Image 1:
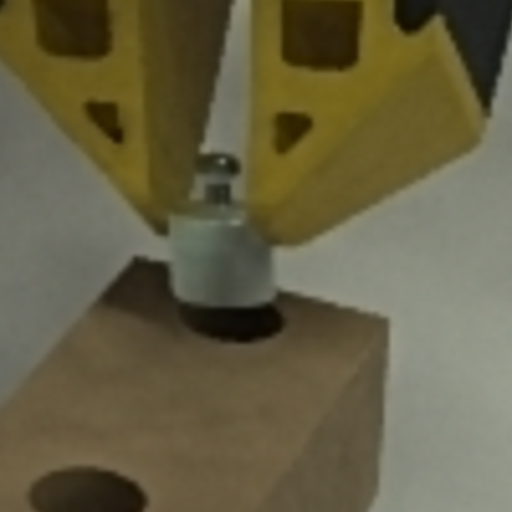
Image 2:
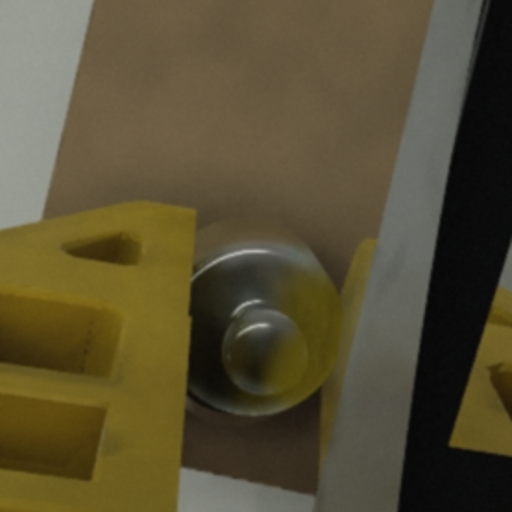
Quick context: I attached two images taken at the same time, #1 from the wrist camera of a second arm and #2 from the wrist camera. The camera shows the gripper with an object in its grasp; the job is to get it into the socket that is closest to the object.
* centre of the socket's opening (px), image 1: [231, 317]
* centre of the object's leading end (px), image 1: [224, 296]
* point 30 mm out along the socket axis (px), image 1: [232, 132]
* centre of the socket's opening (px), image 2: [235, 342]
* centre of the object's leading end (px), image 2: [243, 294]
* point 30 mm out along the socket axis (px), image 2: [234, 354]
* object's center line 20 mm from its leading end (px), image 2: [264, 354]
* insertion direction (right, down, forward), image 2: [-0.04, 0.08, 1.00]
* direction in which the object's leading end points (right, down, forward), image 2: [-0.12, -0.15, 0.98]
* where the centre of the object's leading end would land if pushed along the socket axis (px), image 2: [242, 295]
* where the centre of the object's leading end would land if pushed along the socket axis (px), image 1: [223, 330]
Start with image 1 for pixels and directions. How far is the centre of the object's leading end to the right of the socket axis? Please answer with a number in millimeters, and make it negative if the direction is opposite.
-1
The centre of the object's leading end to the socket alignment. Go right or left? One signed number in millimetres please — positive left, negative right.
-1
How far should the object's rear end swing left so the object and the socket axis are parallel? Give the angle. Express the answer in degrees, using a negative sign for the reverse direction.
-3.1
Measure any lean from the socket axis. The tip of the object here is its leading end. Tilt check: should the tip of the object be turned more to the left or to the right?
left
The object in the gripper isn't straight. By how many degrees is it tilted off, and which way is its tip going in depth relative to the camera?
13.7°, tip toward the camera
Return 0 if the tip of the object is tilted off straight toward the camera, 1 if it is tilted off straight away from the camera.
0
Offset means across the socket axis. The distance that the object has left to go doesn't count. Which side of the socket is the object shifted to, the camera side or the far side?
The camera side, 4 mm.
